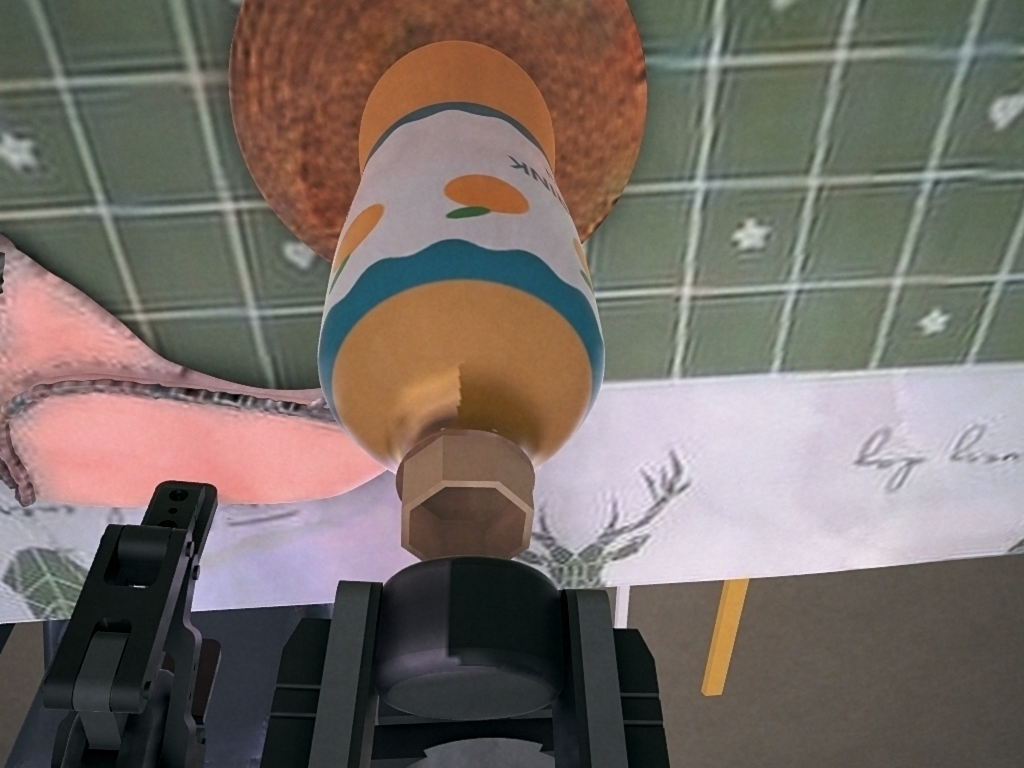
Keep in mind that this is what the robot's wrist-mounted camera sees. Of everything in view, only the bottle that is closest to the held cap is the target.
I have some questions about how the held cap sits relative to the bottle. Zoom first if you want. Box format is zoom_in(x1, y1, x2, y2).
zoom_in(240, 398, 610, 768)
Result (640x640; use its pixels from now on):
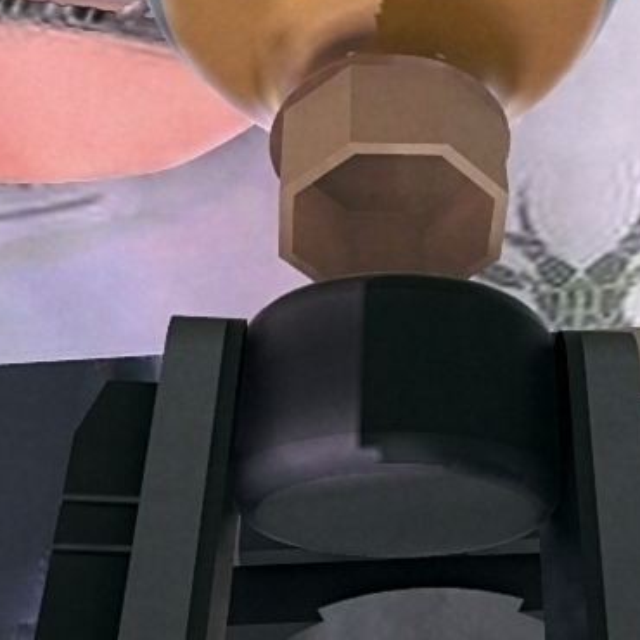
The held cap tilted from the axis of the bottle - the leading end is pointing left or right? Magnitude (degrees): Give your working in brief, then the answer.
Leading end at [398, 331]
10 mm back along its center line: [397, 433]
If it were straight, that would be at [401, 418]
The difference has a component of 4.5 px left
At about 10.91 px/mm, that's 4.5 / 10.91 = 0.4 mm
Its rear end leans asin(0.4 / 10) = 2° that way, so its leading end points right
Final answer: 2° right
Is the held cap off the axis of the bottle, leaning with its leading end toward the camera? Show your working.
Leading end at [398, 331]
10 mm back along its center line: [397, 433]
If it were straight, that would be at [401, 418]
The difference has a component of 17.6 px away from the camera
At about 6.61 px/mm, that's 17.6 / 6.61 = 2.7 mm
Its rear end leans asin(2.7 / 10) = 16° that way, so its leading end points toward the camera
Final answer: yes
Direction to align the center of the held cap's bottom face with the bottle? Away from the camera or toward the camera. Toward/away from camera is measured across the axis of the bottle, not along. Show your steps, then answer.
Leading end at [398, 331], bottle at [391, 227]
Gap along the axis ≈ 11.0 mm
Pushed straight on, it lands at [396, 245]
Its miss has a component of 18.6 px away from the camera
Scale that way ≈ 6.73 px/mm
Offset = 18.6 / 6.73 = 2.8 mm
Final answer: toward
